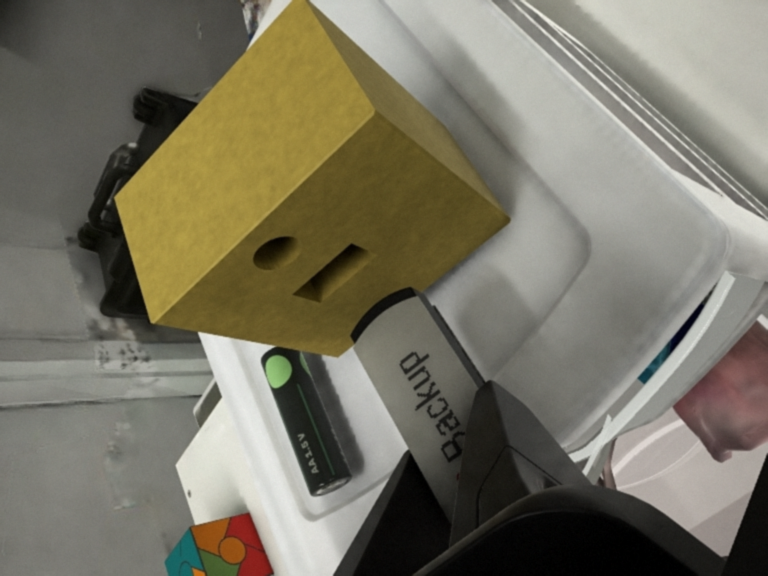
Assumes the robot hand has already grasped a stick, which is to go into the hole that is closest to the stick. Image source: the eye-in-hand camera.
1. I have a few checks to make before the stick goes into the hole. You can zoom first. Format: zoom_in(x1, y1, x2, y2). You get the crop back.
zoom_in(240, 140, 610, 510)
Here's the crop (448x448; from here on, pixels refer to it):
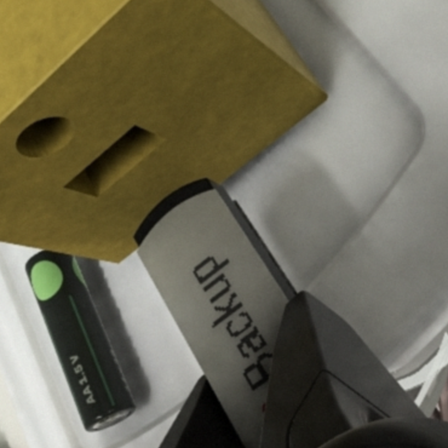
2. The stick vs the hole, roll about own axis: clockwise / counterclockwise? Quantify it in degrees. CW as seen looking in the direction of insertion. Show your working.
Across its leading end, its midline runs from (144, 226) to (203, 178)
Matched to the hole, that would run from (146, 226) to (201, 177)
So it's rolled about 5° clockwise
Answer: Clockwise, 5°
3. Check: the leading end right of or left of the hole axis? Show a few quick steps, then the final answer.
Leading end at (173, 202), hole at (115, 163)
Gap along the axis ≈ 13.7 mm
Pushed straight in, it lands at (144, 147)
Its miss has a component of 33.1 px right
Scale that way ≈ 5.06 px/mm
Offset = 33.1 / 5.06 = 6.5 mm
Answer: Right
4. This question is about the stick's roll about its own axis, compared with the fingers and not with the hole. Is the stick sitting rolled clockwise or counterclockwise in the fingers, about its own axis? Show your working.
Across its leading end, its midline runs from (144, 226) to (203, 178)
Square in the fingers, that would run from (149, 227) to (197, 176)
So it's rolled about 14° clockwise
Answer: Clockwise
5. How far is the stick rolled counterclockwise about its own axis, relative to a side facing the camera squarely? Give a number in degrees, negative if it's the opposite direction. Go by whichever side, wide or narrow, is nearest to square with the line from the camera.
17
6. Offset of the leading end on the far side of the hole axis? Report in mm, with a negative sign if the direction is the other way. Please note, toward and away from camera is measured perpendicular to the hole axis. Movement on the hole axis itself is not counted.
-0.2
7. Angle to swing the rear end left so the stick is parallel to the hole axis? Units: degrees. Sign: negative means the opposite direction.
3
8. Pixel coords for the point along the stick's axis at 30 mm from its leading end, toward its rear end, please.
(255, 337)
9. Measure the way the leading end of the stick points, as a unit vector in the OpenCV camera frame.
[-0.47, -0.75, 0.47]
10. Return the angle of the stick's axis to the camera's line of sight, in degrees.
63°
